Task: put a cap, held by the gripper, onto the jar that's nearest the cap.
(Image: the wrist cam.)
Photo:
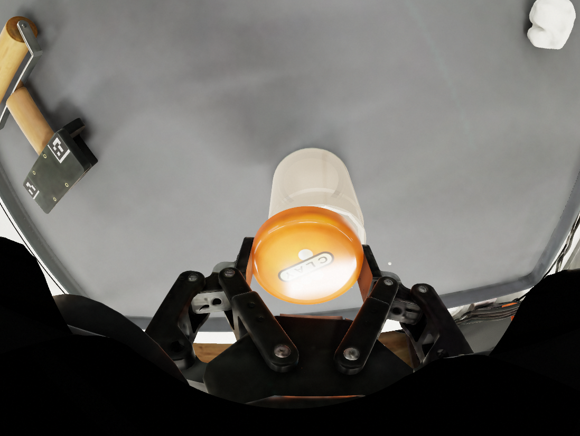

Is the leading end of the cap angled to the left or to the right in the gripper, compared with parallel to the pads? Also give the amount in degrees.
0°
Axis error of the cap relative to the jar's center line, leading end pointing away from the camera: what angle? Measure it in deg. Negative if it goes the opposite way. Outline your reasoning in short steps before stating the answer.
If it were straight, the cap would be seen about 45° from end-on
It's seen about 37° from end-on
Its back end leans 45 - 37 = 8° nearer to the camera, so its leading end points further from the camera
Answer: 8
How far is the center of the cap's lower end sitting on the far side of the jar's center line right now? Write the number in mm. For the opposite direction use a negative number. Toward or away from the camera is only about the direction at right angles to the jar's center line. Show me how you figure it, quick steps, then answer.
Leading end at (306, 254), jar at (318, 245)
Gap along the axis ≈ 7.4 mm
Pushed straight on, it lands at (306, 246)
Its miss has a component of 0.1 px further from the camera
Scale that way ≈ 1.07 px/mm
Offset = 0.1 / 1.07 = 0.1 mm
Answer: 0.1
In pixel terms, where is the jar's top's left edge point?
(270, 248)
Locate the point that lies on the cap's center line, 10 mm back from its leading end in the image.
(307, 263)
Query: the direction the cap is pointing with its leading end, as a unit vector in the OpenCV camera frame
[-0.01, -0.51, 0.86]
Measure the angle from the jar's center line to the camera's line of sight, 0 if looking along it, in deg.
44
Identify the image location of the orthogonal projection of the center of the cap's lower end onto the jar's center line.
(318, 253)
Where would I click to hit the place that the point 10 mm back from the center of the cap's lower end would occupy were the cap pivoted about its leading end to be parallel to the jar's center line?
(307, 265)
